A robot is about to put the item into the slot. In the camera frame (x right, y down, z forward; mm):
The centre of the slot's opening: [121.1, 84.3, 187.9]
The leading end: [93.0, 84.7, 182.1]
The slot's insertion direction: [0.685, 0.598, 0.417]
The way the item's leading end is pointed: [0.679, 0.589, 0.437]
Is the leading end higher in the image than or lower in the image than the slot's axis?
Lower
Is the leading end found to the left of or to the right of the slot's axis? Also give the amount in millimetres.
Left, 18.5 mm
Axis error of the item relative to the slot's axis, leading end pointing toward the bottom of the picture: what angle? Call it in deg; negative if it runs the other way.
-1
